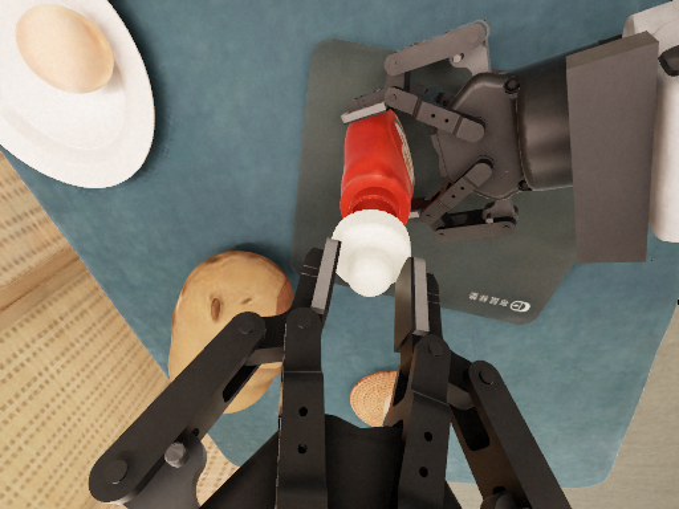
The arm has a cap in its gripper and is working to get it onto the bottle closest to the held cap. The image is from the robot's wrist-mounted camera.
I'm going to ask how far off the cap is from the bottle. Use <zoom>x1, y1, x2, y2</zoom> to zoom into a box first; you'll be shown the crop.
<zoom>310, 180, 460, 330</zoom>
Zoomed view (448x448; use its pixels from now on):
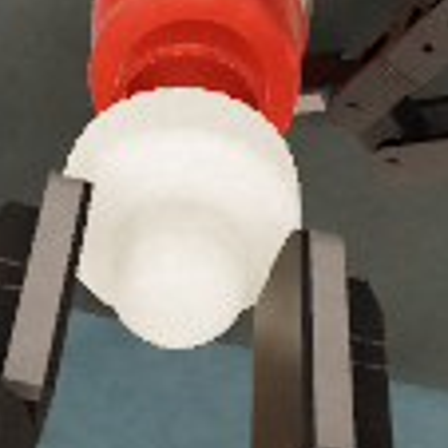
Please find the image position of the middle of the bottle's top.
(188, 117)
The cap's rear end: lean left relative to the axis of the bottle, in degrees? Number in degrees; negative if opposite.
-3
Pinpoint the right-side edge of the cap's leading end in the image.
(296, 200)
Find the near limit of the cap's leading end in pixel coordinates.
(192, 86)
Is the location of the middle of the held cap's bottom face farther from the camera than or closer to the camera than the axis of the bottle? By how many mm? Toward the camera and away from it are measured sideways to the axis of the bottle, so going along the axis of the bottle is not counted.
0 mm
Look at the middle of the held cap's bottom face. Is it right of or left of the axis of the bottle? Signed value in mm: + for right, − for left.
0
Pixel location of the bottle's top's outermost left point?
(108, 108)
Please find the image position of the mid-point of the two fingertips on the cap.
(177, 271)
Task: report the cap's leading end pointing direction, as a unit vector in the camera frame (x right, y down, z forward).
[0.09, -0.57, 0.81]
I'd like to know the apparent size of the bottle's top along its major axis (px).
161 px
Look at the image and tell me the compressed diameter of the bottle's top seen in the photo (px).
142 px
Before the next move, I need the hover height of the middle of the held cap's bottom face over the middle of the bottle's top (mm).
27 mm
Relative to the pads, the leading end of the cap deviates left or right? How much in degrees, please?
0°
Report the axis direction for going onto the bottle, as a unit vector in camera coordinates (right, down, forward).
[0.14, -0.54, 0.83]
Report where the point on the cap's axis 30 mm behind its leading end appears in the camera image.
(176, 304)
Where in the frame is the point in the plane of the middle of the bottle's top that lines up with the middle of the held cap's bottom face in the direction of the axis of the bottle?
(188, 117)
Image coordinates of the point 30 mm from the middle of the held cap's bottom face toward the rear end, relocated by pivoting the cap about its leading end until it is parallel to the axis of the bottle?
(166, 298)
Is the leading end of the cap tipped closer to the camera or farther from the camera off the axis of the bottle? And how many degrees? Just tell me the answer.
closer, 2°
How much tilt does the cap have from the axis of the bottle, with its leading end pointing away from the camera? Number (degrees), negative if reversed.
-2
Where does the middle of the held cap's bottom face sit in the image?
(179, 189)
